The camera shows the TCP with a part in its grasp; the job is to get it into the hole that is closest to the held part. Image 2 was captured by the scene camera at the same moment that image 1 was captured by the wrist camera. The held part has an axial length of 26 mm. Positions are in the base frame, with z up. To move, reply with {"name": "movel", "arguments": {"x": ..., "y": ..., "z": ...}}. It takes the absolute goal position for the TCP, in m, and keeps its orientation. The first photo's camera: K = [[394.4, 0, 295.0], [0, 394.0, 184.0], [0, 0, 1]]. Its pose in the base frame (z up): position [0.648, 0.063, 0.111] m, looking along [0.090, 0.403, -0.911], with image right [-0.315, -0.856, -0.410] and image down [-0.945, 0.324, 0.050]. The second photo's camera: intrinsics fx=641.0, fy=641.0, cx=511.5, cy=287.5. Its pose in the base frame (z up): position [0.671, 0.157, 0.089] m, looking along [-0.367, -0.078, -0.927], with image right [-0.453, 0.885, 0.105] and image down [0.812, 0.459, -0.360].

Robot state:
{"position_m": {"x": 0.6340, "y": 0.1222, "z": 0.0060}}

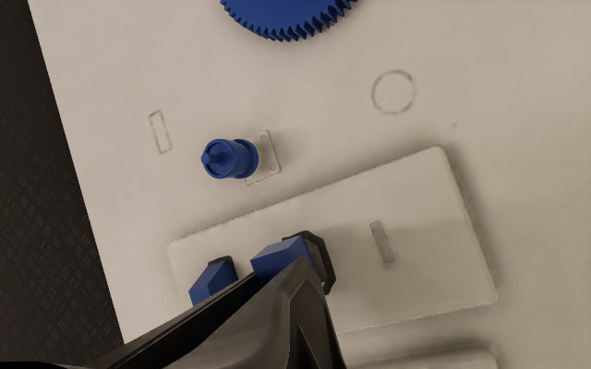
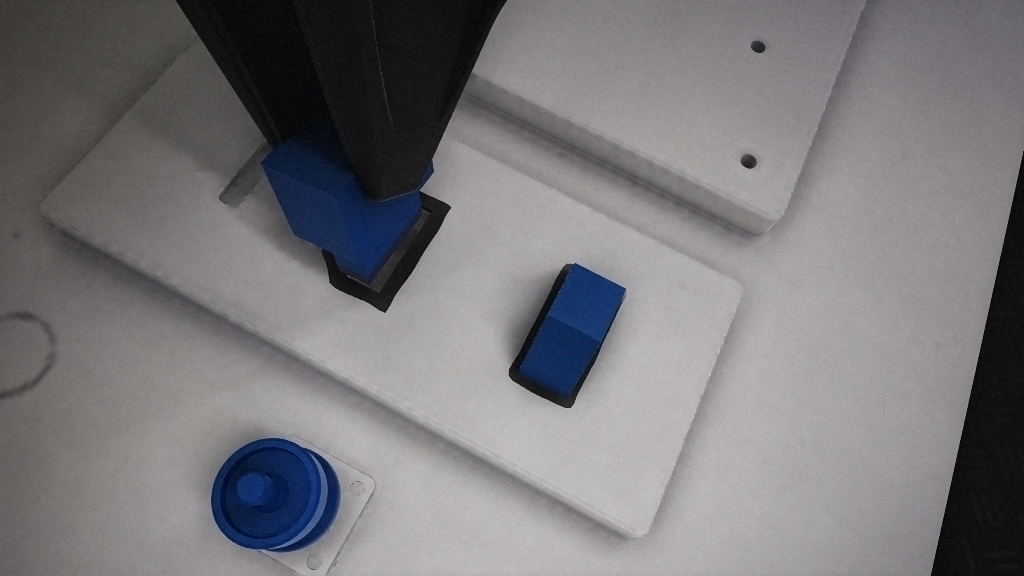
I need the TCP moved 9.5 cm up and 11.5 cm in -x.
{"name": "movel", "arguments": {"x": 0.5190, "y": 0.1222, "z": 0.1010}}
